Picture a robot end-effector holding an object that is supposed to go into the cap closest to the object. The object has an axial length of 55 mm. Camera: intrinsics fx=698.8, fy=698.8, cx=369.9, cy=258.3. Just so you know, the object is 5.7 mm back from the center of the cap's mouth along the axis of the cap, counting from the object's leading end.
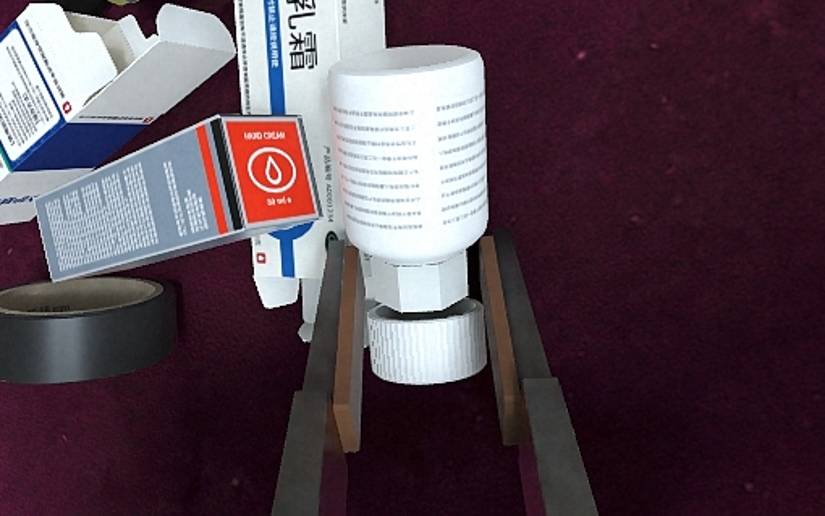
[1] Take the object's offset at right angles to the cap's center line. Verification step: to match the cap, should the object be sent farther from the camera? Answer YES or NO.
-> YES

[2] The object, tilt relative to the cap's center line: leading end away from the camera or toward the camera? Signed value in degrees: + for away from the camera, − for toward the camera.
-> +17.1

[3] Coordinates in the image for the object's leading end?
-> [421, 288]

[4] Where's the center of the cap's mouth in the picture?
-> [424, 307]

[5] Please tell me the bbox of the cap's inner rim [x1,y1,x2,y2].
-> [374, 297, 475, 319]

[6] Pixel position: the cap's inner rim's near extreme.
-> [425, 319]

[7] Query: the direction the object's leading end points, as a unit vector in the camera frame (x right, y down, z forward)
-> [0.10, 0.90, 0.42]

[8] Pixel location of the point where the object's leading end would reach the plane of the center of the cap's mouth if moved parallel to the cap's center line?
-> [422, 311]

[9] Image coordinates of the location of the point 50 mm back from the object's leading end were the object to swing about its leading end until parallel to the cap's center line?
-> [405, 79]
